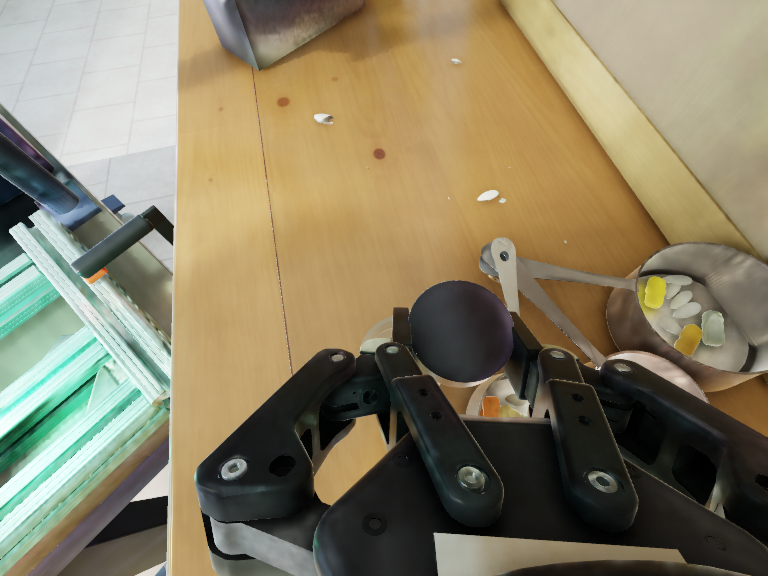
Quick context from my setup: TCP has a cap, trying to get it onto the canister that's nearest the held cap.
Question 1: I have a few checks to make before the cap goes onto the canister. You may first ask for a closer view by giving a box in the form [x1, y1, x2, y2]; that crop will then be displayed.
[270, 230, 560, 520]
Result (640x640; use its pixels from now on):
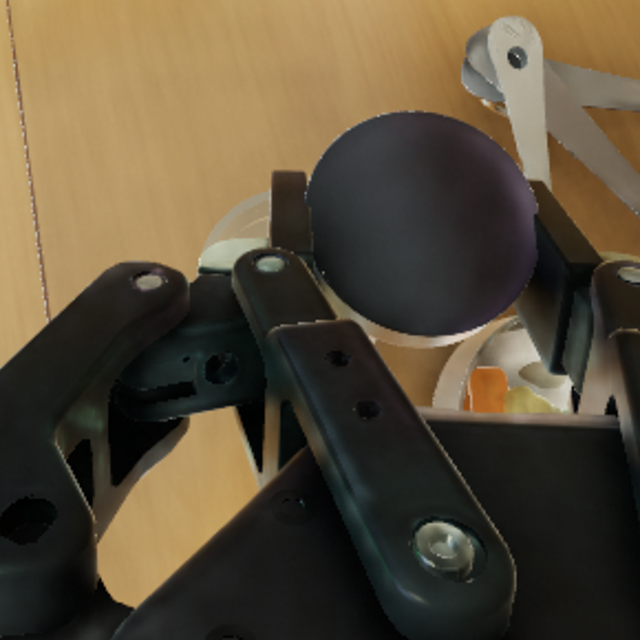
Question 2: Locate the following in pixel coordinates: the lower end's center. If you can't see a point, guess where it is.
(410, 234)
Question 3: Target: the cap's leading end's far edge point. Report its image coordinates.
(433, 138)
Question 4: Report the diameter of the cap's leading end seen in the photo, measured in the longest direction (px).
228 px
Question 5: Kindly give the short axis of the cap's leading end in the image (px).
208 px
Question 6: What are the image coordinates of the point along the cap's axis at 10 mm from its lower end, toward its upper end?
(419, 218)
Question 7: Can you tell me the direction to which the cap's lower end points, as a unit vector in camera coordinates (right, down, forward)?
[0.01, 0.42, 0.91]
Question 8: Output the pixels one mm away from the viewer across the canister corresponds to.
4.8
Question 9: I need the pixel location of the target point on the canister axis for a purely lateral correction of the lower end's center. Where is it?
(291, 265)
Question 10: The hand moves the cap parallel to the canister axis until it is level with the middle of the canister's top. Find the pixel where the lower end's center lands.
(405, 245)
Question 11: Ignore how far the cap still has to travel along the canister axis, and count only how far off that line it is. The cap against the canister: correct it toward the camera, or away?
toward the camera
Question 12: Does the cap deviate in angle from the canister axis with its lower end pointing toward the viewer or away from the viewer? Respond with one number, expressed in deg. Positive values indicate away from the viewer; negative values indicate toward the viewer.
+0.9
